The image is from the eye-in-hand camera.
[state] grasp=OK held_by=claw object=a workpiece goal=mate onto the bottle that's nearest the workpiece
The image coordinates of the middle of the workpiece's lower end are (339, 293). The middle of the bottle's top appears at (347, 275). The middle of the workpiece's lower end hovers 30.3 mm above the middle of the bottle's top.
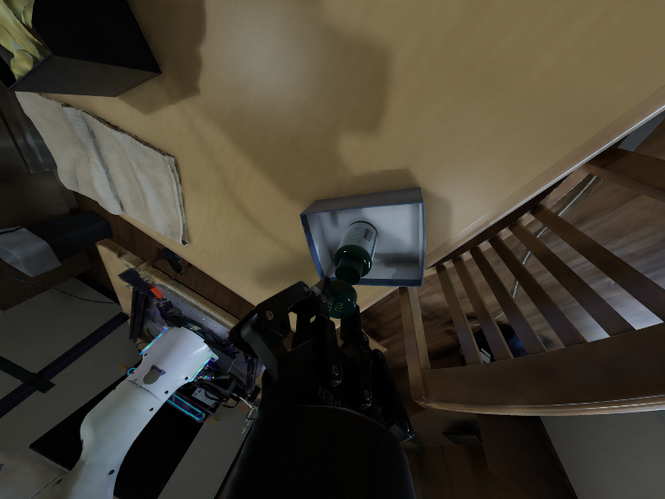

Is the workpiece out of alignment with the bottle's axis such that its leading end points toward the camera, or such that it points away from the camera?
away
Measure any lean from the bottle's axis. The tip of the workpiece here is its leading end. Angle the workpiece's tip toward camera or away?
toward
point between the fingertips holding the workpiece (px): (336, 296)
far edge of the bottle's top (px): (344, 284)
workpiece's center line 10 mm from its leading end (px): (337, 300)
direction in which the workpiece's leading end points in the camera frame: [0.22, -0.51, 0.83]
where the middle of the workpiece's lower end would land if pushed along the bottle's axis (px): (345, 275)
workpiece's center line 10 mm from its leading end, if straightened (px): (336, 300)
